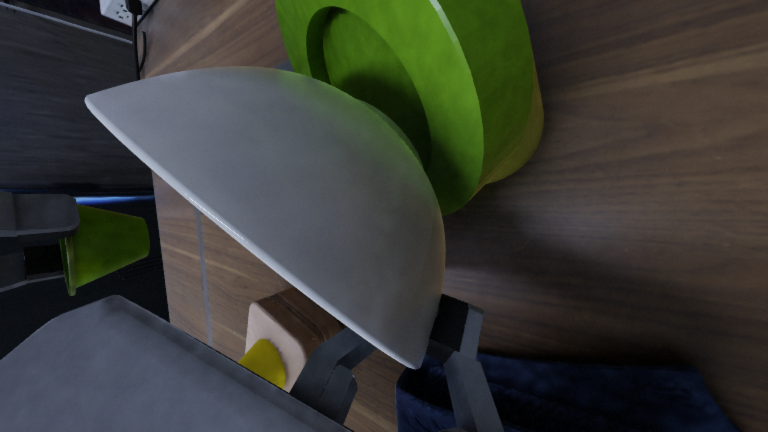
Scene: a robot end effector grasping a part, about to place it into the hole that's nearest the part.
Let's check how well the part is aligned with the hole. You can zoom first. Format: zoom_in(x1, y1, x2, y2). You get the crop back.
zoom_in(150, 0, 510, 360)
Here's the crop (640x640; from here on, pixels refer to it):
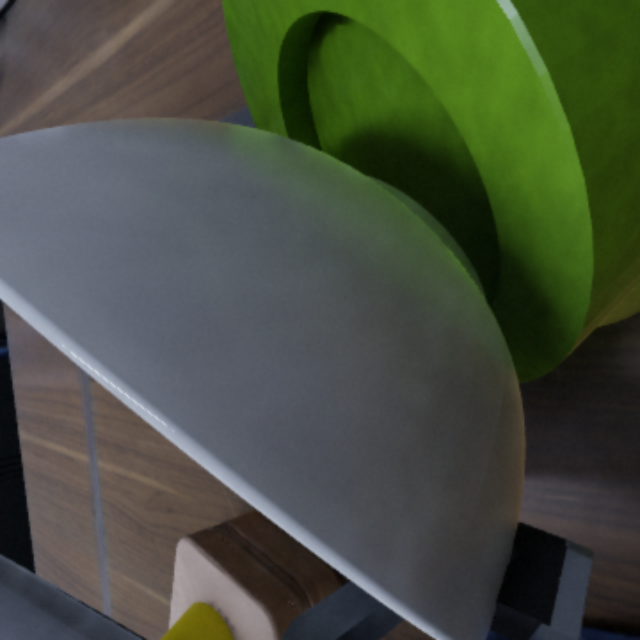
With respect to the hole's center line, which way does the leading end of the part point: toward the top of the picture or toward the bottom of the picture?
up
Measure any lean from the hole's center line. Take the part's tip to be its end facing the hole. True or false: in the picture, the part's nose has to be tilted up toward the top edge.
False
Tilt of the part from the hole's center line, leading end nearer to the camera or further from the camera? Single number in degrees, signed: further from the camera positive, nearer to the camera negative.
3
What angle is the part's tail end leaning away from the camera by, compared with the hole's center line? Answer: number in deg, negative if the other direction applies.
-3
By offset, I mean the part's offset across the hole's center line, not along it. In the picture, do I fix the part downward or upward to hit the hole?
Fix it upward in the picture.
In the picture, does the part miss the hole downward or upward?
It misses downward in the picture.
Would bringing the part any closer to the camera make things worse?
No
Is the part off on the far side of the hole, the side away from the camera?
Yes
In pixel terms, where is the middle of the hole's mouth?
[380, 202]
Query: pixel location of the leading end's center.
[401, 268]
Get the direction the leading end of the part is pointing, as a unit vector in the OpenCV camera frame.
[0.61, -0.73, 0.30]
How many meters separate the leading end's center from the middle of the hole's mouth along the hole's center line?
0.005 m
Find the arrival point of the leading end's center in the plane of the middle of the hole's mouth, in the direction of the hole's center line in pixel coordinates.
[412, 260]
